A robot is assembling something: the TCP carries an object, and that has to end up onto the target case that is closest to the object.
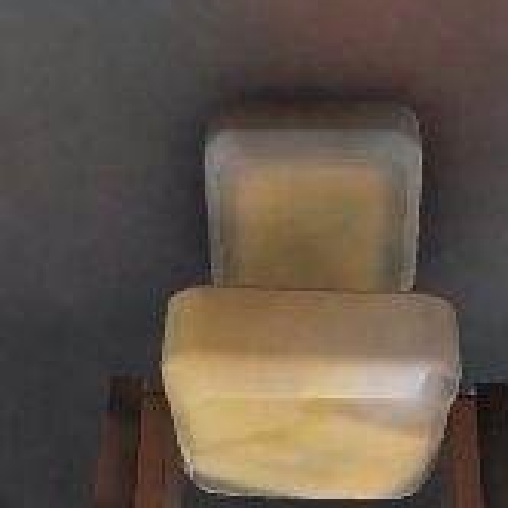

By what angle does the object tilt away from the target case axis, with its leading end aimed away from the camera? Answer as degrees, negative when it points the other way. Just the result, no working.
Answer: -16
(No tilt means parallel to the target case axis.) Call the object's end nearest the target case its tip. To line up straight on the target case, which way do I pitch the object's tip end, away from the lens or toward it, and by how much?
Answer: Away from the lens, 16°
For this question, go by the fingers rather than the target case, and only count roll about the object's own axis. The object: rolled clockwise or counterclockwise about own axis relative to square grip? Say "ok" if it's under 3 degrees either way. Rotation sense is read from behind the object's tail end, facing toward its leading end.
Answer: ok
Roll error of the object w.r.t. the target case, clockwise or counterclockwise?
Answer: clockwise
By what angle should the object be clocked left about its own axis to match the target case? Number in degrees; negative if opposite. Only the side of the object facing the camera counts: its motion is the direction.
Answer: 2
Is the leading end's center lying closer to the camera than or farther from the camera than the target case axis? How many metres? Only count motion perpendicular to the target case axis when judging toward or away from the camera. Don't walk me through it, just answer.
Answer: 0.006 m closer
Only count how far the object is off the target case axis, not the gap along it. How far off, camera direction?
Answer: 6 mm too close to the camera.
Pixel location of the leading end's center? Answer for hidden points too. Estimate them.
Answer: (309, 359)
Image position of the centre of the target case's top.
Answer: (313, 234)
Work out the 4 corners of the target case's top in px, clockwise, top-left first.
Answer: (212, 151), (413, 153), (404, 307), (222, 305)
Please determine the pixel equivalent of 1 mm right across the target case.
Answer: 6.4
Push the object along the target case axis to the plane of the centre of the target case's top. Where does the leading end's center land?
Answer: (312, 201)
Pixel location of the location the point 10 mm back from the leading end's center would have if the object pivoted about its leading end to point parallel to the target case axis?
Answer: (308, 416)
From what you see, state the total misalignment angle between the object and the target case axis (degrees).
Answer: 16
